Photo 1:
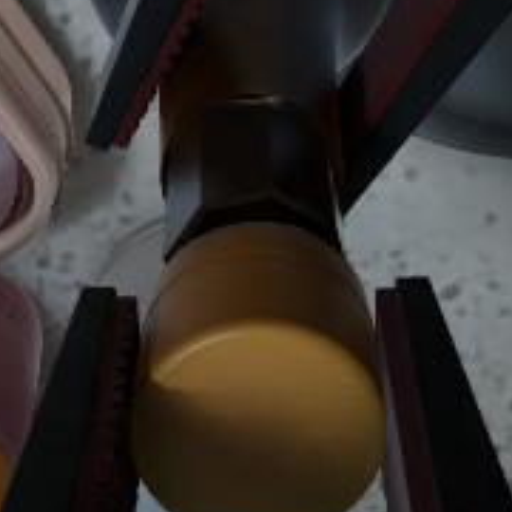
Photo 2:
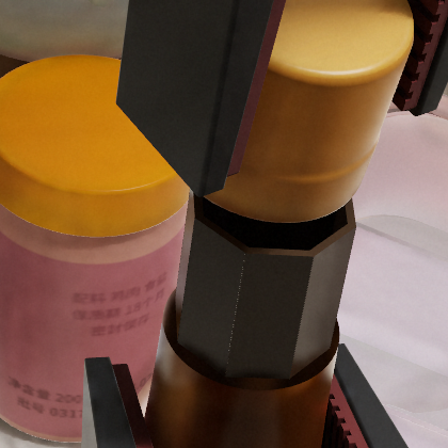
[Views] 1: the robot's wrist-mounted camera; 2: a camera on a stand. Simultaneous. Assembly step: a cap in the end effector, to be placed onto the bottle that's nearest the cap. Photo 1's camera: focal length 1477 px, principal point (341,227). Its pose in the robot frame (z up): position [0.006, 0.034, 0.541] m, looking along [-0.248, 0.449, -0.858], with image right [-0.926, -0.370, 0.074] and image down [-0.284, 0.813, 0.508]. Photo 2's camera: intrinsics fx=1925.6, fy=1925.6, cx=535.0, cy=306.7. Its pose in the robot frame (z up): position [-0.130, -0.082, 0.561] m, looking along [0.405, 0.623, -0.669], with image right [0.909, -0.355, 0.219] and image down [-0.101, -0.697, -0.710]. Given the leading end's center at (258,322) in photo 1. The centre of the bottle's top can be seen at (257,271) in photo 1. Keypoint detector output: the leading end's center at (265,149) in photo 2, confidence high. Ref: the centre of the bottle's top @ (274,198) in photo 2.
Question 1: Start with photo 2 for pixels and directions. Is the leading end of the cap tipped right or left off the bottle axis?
left
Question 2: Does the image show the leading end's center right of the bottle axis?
no
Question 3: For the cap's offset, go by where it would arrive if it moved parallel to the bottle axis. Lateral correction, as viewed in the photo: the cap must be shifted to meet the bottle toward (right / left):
Right
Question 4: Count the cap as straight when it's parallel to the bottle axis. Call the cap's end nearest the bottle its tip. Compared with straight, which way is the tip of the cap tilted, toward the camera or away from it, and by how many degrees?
Away from the camera, 4°
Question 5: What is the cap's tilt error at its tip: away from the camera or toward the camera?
The tip is off by 4° away from the camera.
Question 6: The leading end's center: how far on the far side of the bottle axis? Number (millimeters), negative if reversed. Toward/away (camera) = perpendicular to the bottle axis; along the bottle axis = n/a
3.1
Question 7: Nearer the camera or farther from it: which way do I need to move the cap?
Nearer the camera.
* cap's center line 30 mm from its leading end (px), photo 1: (259,430)
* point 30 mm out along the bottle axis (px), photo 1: (263,391)
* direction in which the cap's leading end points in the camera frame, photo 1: [-0.05, -0.41, 0.91]
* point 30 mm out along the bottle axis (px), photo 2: (298,53)
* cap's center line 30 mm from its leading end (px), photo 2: (306,11)
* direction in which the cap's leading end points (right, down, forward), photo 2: [-0.31, 0.64, 0.70]
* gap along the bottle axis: 7.4 mm
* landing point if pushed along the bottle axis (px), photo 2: (259,183)
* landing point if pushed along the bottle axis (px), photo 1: (257,294)
